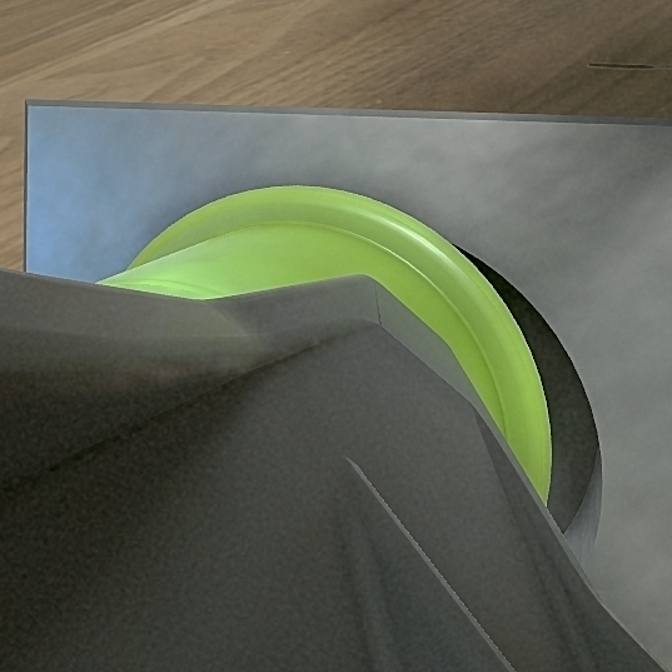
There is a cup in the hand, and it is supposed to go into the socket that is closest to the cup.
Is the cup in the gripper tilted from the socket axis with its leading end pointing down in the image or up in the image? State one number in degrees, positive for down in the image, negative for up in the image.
0
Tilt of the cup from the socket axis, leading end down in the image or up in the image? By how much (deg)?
0 degrees
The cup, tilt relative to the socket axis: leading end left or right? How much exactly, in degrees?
5 degrees right
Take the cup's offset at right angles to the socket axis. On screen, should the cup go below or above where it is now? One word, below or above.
below
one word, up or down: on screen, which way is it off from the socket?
up
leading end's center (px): (303, 427)
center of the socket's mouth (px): (342, 462)
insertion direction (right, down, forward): [0.28, -0.07, 0.96]
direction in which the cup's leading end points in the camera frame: [0.37, -0.06, 0.93]
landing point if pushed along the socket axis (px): (309, 421)
